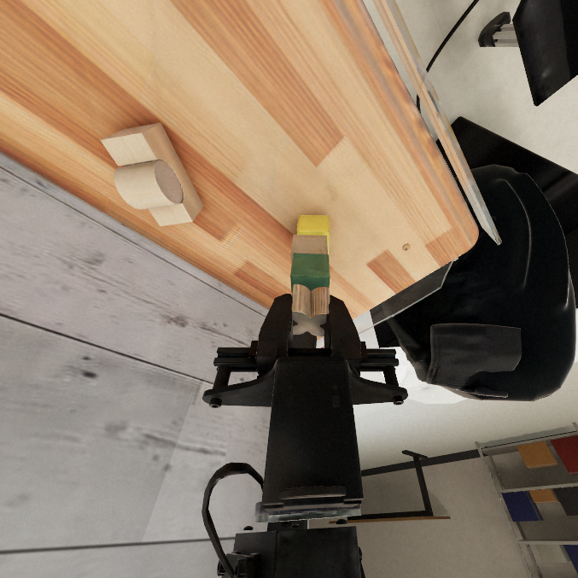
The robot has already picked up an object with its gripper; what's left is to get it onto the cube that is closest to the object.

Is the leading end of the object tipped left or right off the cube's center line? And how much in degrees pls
0°
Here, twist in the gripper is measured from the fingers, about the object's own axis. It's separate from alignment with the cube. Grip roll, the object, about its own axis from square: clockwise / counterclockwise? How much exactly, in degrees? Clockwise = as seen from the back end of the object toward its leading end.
Clockwise, 4°
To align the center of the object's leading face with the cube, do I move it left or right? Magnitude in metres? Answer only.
Right, 0.0003 m
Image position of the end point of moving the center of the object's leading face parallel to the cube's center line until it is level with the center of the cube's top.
(309, 285)
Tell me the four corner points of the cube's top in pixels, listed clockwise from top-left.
(289, 275), (330, 276), (327, 304), (292, 304)
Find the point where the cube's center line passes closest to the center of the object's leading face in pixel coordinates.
(309, 303)
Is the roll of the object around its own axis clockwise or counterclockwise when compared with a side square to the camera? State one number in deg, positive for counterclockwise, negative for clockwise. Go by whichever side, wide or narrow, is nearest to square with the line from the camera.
-5
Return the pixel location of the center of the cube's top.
(310, 291)
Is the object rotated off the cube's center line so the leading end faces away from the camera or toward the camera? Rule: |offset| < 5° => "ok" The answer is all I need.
ok
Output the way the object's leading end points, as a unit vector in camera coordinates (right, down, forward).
[-0.03, -0.76, 0.65]
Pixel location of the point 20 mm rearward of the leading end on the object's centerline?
(309, 319)
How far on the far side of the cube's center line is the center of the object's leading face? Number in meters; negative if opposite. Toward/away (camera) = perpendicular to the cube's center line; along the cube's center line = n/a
-0.0056
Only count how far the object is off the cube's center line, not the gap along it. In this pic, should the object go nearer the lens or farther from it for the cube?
Farther
